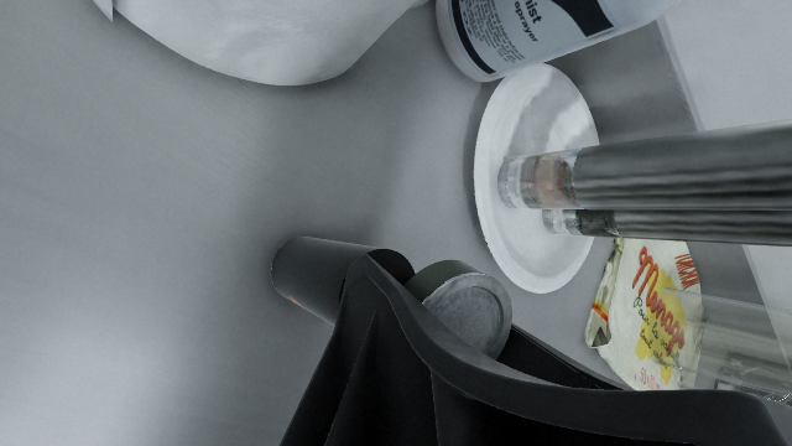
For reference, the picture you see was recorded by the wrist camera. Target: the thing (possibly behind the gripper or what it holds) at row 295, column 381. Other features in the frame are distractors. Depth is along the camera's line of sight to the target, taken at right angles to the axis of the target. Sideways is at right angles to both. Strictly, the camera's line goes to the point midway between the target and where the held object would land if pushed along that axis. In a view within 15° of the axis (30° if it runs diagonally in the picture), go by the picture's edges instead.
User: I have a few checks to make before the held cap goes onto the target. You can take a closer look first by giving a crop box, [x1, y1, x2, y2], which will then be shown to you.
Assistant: [280, 186, 540, 446]
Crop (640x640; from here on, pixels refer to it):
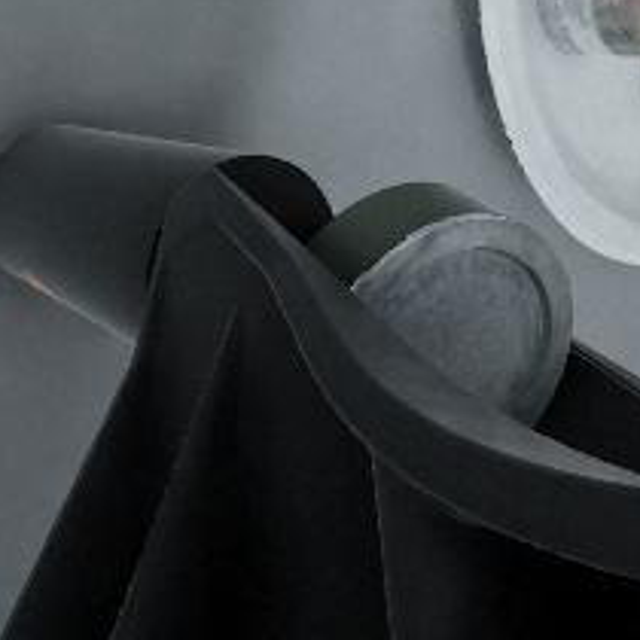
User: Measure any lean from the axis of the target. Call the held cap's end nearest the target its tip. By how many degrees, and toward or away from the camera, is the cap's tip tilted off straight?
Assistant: 4 degrees, away from the camera.
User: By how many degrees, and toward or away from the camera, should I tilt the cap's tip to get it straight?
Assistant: 4 degrees, toward the camera.
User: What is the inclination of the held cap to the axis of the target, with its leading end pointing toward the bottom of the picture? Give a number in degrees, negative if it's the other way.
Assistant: -15
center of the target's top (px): (250, 270)
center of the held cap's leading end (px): (397, 318)
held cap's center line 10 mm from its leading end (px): (439, 355)
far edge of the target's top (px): (333, 299)
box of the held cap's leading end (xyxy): [266, 181, 511, 448]
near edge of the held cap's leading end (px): (285, 277)
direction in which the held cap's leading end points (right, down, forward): [-0.44, -0.24, 0.86]
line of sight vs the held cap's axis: 44°
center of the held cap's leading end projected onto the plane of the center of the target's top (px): (251, 268)
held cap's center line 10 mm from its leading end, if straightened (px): (450, 337)
